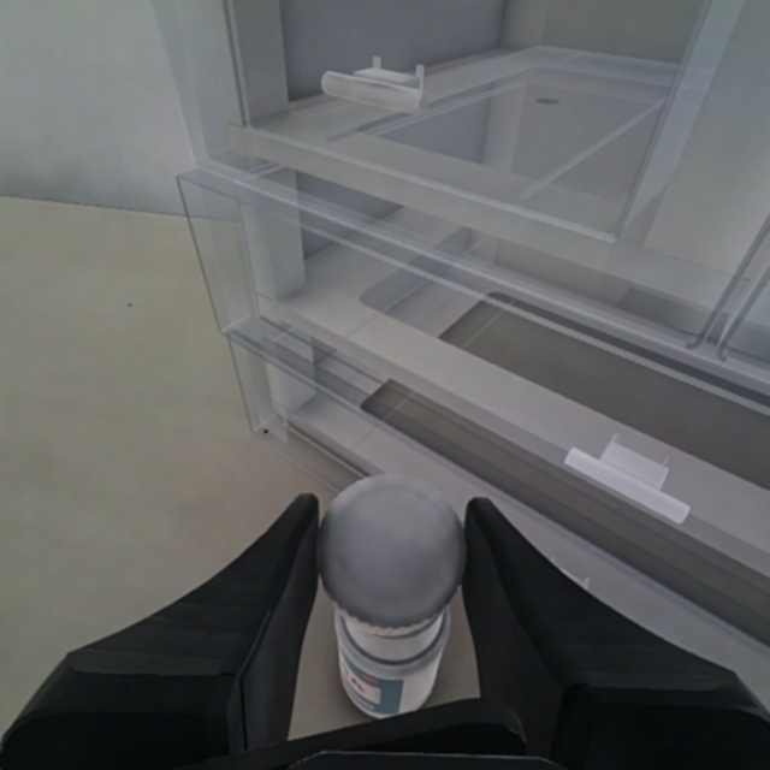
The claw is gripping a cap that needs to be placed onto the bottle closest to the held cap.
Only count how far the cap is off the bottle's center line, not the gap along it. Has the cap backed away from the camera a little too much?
No
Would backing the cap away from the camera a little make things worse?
No
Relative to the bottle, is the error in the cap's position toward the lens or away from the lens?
Toward the lens
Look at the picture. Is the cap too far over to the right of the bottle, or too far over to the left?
left
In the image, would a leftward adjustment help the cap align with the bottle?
No
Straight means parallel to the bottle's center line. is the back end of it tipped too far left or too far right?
right
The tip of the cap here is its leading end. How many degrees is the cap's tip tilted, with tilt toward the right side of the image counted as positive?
-2°
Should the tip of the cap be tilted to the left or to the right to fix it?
The tip should be tilted to the right.
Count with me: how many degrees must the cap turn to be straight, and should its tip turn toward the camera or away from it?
15 degrees, toward the camera.
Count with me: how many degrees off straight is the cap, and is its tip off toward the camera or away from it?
15 degrees, away from the camera.
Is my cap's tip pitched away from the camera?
Yes.
